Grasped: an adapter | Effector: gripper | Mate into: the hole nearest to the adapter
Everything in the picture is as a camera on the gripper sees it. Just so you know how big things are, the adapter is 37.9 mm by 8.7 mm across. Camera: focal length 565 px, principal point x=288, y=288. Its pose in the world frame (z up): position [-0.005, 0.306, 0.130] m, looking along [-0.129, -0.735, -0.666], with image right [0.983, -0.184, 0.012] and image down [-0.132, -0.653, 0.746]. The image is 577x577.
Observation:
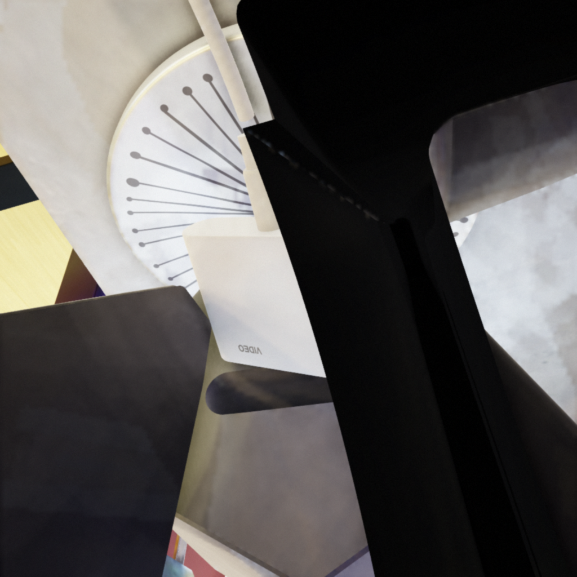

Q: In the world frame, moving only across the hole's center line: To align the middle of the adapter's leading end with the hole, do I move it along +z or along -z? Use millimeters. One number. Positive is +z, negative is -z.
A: 0.7
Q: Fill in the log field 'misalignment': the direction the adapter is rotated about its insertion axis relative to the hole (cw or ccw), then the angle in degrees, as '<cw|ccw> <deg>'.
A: cw 27
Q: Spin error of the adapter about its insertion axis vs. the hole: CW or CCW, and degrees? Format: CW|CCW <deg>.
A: CW 27
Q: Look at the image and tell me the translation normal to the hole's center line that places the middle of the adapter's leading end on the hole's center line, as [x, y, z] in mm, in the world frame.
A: [-1.9, 0.0, 0.7]
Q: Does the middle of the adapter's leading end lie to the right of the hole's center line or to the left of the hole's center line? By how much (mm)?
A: right, 2.0 mm
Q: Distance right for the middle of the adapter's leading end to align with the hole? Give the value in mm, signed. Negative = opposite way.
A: -2.0
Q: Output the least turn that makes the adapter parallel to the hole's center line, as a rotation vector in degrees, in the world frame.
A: [23, 1, -1]
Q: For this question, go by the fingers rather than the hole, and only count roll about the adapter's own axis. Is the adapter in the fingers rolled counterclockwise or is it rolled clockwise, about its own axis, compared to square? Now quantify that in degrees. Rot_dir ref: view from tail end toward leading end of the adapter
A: clockwise, 23 degrees
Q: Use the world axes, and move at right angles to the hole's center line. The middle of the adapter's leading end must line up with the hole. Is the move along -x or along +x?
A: -x
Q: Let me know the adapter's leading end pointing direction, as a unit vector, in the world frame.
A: [0.04, -0.92, 0.39]
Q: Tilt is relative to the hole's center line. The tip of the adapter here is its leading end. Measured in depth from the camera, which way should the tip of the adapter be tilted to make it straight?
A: Away from the camera
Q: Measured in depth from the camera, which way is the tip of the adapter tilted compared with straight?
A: Toward the camera
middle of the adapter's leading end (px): x=306, y=359
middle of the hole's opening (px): x=303, y=383
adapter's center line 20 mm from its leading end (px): x=281, y=259
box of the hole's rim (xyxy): [205, 352, 406, 414]
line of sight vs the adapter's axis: 58 degrees
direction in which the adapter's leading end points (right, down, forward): [0.22, 0.88, 0.41]
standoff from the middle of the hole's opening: 6.7 mm
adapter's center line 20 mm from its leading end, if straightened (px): x=282, y=287
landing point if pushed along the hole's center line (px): x=312, y=379
